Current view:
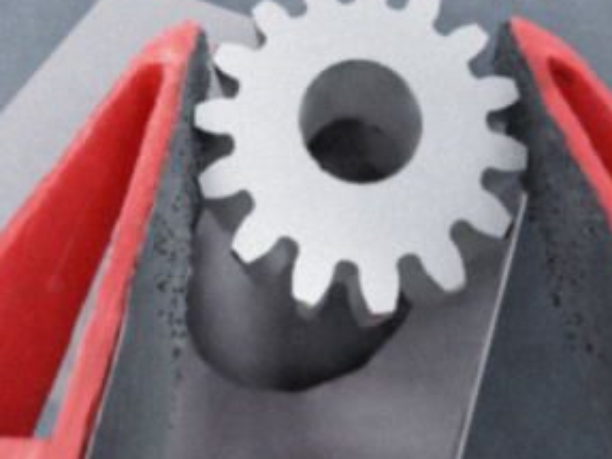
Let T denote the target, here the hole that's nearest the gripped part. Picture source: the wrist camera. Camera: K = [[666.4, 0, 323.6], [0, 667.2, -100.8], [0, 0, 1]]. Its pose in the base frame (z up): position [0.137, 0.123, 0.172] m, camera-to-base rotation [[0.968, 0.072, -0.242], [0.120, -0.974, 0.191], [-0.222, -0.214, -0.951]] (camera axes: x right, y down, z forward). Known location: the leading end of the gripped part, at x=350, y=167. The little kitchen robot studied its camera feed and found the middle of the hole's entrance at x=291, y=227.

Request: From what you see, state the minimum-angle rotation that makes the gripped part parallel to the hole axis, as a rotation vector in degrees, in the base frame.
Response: [-11, -8, 6]

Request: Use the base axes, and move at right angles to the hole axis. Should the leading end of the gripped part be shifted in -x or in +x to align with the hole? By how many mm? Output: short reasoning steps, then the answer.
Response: Move right ≈ -11.3 mm, along [0.88, 0.38, -0.27]
Move away from the camera ≈ -3.0 mm, along [-0.47, 0.72, -0.51]
x: -11.3 × 0.88 + -3.0 × -0.47 = -8.5 mm
=> 8.5 mm -x

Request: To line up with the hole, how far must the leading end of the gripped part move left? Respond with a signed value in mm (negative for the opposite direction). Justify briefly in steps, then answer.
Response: Leading end at x=350, y=167, hole at x=291, y=227
Gap along the axis ≈ 7.1 mm
Pushed straight in, it lands at x=353, y=187
Its miss has a component of 70.6 px right
Scale that way ≈ 6.24 px/mm
Offset = 70.6 / 6.24 = 11.3 mm
=> 11.3

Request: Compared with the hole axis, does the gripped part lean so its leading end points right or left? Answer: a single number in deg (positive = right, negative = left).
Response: -4

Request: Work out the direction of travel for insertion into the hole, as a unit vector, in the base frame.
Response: [0.00, -0.58, -0.82]

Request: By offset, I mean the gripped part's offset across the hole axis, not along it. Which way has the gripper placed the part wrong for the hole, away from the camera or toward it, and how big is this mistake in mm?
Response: Away from the camera, 3.0 mm.

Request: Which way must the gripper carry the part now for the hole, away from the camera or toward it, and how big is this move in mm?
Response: Toward the camera, 3.0 mm.

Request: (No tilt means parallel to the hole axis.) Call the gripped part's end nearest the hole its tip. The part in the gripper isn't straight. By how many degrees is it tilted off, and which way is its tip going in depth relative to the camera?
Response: 15°, tip away from the camera

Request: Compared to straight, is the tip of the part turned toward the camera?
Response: No

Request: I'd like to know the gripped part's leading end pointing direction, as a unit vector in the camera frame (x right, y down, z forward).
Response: [-0.02, 0.57, 0.82]

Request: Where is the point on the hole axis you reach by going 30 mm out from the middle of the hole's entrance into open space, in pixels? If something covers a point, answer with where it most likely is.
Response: x=257, y=131

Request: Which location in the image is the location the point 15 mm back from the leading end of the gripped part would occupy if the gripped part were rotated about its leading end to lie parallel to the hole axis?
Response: x=341, y=117
